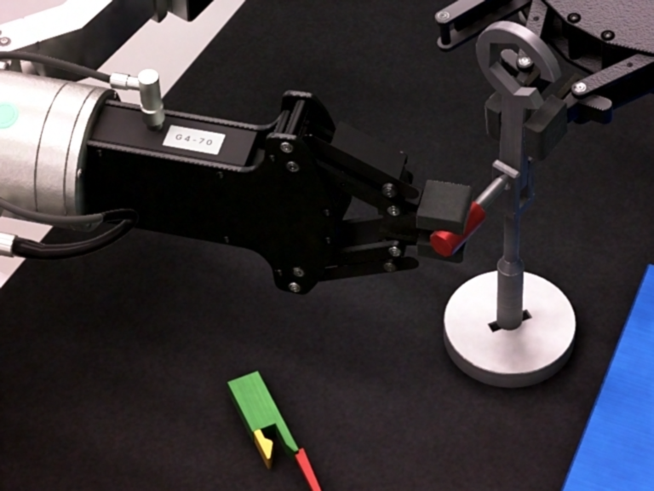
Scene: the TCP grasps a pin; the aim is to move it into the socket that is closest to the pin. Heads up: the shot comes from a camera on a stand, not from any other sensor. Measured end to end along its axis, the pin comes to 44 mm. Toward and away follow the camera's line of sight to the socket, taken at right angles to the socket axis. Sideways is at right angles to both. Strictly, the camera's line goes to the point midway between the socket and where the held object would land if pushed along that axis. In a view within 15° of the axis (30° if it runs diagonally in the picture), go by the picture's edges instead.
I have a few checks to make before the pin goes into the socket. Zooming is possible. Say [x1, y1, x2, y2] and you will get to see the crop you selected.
[450, 140, 550, 240]
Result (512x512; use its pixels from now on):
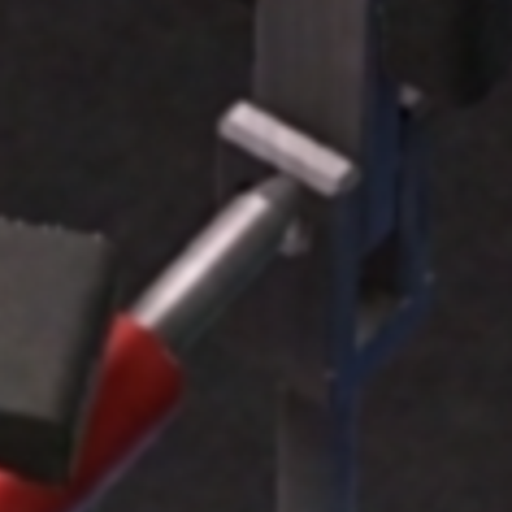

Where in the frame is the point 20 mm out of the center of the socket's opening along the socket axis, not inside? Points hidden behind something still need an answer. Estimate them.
(112, 375)

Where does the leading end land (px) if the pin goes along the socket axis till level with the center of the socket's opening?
(308, 171)

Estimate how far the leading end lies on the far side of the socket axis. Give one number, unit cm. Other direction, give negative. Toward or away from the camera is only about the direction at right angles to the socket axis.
-0.78

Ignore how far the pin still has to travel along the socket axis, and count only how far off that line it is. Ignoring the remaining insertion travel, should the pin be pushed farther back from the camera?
Yes.

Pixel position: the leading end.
(292, 187)

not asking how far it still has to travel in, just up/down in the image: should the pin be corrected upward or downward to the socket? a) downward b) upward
a

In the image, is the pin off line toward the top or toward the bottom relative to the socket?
Toward the top

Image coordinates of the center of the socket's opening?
(274, 215)

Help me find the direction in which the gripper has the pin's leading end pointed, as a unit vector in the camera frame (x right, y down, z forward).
[0.61, -0.61, 0.51]

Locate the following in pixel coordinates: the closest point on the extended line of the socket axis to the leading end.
(258, 231)

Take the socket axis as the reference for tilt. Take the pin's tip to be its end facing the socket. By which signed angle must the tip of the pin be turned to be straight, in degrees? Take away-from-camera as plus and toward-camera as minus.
-4°

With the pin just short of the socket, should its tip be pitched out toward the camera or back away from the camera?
Out toward the camera

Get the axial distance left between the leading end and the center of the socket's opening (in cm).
0.20 cm
